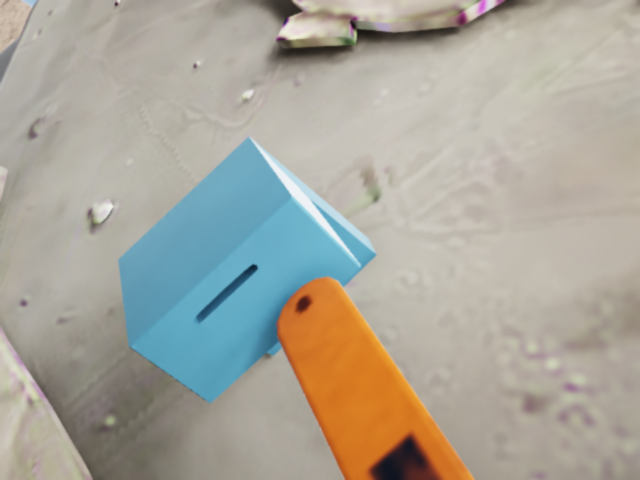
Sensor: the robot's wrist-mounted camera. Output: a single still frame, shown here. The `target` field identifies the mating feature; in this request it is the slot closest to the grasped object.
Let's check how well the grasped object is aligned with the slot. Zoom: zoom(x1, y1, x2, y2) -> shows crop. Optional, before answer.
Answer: zoom(70, 130, 420, 480)
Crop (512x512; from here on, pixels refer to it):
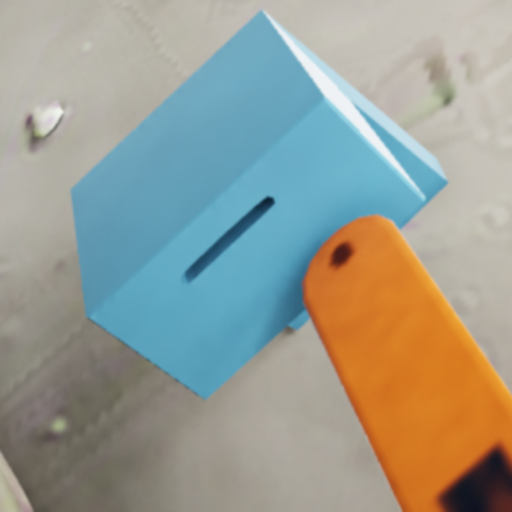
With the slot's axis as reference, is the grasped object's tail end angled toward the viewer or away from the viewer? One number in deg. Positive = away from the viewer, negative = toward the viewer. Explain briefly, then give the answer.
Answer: If it were straight, the grasped object would be seen about 34° from end-on
It's seen about 35° from end-on
Its tail end leans 35 - 34 = 1° away from the viewer, so its leading end points toward the viewer
Answer: 1
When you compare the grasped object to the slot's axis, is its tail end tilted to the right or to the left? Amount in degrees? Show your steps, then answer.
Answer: Leading end at (332, 236)
30 mm back along its center line: (416, 385)
If it were straight, that would be at (415, 382)
The difference has a component of 0.3 px to the right
At about 9.96 px/mm, that's 0.3 / 9.96 = 0.0 mm
Its tail end leans asin(0.0 / 30) = 0° that way
Answer: 0°
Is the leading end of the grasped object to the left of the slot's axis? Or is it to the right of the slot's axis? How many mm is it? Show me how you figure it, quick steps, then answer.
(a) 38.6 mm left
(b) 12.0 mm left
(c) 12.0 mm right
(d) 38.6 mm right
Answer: Leading end at (332, 236), slot at (226, 240)
Gap along the axis ≈ 1.6 mm
Pushed straight in, it lands at (329, 230)
Its miss has a component of 97.1 px to the right
Scale that way ≈ 8.06 px/mm
Offset = 97.1 / 8.06 = 12.0 mm
Answer: c
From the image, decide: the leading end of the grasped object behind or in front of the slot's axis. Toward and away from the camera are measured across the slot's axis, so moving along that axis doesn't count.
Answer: behind
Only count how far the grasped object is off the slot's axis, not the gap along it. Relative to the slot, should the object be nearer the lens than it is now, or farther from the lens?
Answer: Nearer
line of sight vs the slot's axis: 32°
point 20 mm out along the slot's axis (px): (261, 333)
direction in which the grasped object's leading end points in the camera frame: [-0.31, -0.44, 0.85]
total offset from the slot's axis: 13.1 mm
